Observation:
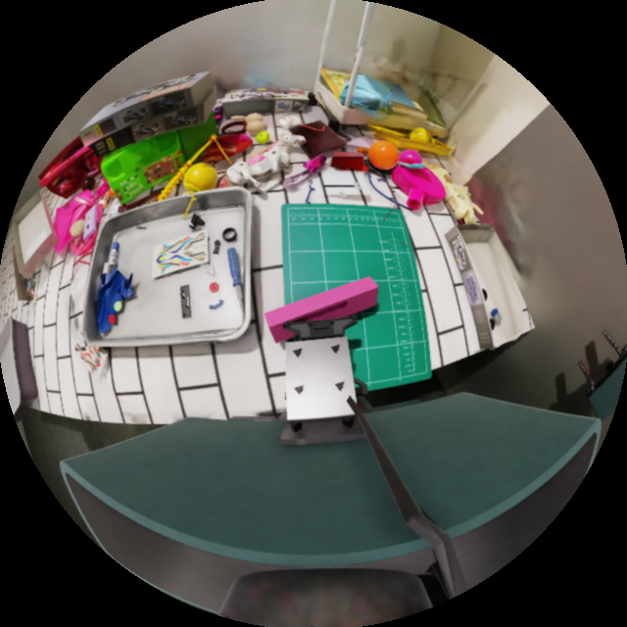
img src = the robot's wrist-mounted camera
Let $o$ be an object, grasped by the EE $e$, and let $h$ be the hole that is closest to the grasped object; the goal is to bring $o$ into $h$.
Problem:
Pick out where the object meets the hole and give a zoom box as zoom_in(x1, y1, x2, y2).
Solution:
zoom_in(250, 240, 370, 360)
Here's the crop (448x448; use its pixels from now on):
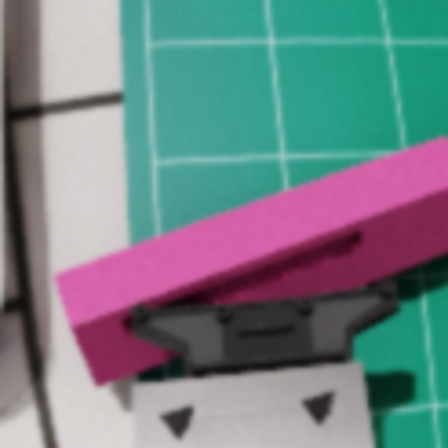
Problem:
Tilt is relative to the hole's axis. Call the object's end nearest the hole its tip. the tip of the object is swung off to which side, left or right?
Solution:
right
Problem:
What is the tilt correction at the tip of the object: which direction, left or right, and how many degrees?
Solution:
Left, 18.5°
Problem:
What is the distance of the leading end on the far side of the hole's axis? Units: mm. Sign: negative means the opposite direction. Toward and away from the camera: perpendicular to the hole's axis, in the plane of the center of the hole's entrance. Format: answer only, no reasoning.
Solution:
-10
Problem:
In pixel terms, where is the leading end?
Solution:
[263, 297]
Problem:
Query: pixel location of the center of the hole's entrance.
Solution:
[246, 282]
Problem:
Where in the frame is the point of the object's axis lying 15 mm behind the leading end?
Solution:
[266, 338]
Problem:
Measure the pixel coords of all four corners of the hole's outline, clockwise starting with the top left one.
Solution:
[121, 319], [362, 229], [362, 249], [127, 337]
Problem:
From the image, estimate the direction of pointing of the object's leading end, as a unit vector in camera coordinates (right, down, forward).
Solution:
[-0.04, -0.74, 0.67]
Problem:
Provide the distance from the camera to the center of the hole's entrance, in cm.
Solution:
25.7 cm
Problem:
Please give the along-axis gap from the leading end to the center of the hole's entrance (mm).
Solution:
16
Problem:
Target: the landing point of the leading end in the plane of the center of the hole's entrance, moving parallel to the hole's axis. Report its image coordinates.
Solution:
[243, 261]
